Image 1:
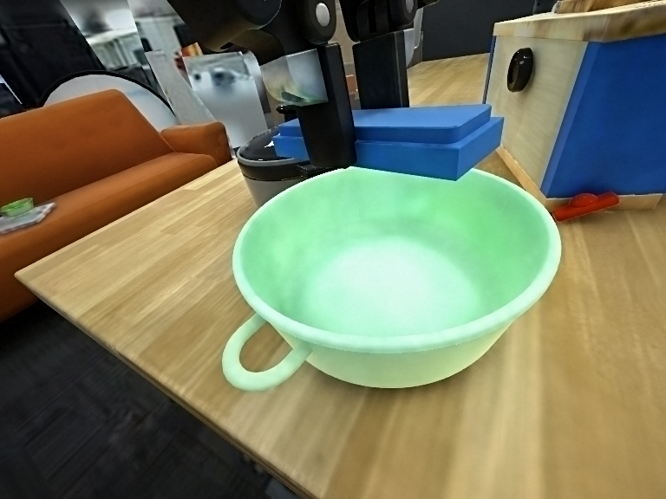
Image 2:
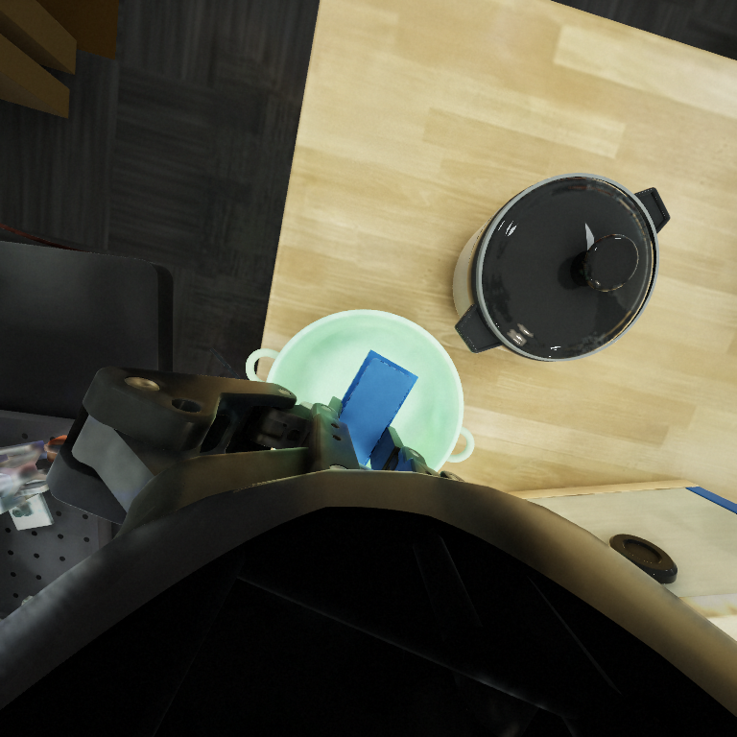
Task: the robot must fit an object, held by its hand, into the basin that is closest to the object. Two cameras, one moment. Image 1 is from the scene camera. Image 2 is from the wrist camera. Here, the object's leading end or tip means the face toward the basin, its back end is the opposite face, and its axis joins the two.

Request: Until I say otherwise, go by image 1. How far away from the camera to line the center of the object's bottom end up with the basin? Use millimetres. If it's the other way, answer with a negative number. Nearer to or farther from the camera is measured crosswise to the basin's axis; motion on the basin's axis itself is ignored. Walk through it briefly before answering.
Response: Image 1: leading end at [366, 152], basin at [377, 216]
Image 2: leading end at [354, 428], basin at [363, 412]
Let g be the gap along the axis, d the offset away from image 1's camera, and s the offset to the right in image 1
s ≈ -3.2 mm
In image 1 it looks 28.1 mm out along the axis: 0.86 g + 0.52 d + 0.01 s = 28.1
In image 2 it looks -5.7 mm across the axis (right is positive): 0.98 d + 0.2 s = -5.7
Solving: g = 35.8 mm, d = -5.2 mm
Answer: 5.2
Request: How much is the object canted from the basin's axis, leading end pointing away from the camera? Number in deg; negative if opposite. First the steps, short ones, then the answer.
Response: If it were straight, the object would be seen about 72° from end-on
It's seen about 74° from end-on
Its back end leans 74 - 72 = 2° further from the camera, so its leading end points nearer to the camera
Answer: -2
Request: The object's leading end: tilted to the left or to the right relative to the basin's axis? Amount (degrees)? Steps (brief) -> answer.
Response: Leading end at [366, 152]
10 mm back along its center line: [363, 128]
If it were straight, that would be at [364, 128]
The difference has a component of 1.0 px to the left
At about 2.44 px/mm, that's 1.0 / 2.44 = 0.4 mm
Its back end leans asin(0.4 / 10) = 2° that way, so its leading end points to the right
Answer: 2 deg right
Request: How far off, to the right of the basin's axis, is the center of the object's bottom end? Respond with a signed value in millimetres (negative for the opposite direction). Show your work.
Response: Leading end at [366, 152], basin at [377, 216]
Gap along the axis ≈ 35.9 mm
Pushed straight in, it lands at [371, 221]
Its miss has a component of 6.2 px to the left
Scale that way ≈ 1.94 px/mm
Offset = 6.2 / 1.94 = 3.2 mm
Answer: -3.2
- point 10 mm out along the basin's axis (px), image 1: [376, 199]
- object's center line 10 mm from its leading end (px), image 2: [354, 434]
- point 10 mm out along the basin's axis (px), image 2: [363, 416]
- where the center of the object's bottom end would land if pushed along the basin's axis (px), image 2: [356, 409]
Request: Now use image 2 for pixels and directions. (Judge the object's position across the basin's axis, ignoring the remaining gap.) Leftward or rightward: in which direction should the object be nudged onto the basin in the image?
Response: Rightward
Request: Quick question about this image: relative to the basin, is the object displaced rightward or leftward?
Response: It's displaced leftward.
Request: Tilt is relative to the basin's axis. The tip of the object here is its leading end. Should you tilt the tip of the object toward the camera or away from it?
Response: toward
